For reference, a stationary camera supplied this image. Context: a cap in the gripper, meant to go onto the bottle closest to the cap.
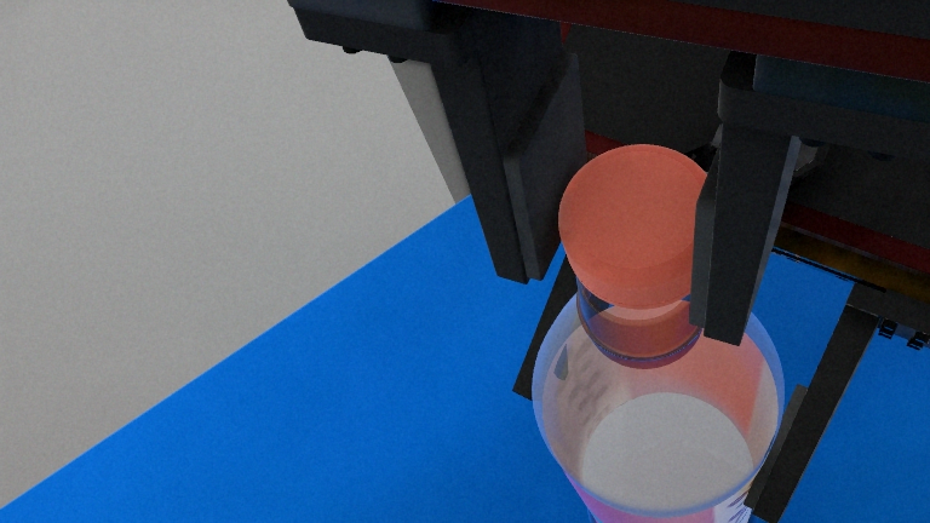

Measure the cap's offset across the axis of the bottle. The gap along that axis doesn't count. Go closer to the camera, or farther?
Closer.
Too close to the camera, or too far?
Too far.
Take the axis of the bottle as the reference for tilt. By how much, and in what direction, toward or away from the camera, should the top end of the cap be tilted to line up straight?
4° away from the camera
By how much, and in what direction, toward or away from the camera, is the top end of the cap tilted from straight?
4° toward the camera
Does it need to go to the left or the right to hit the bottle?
left
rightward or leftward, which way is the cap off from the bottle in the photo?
rightward
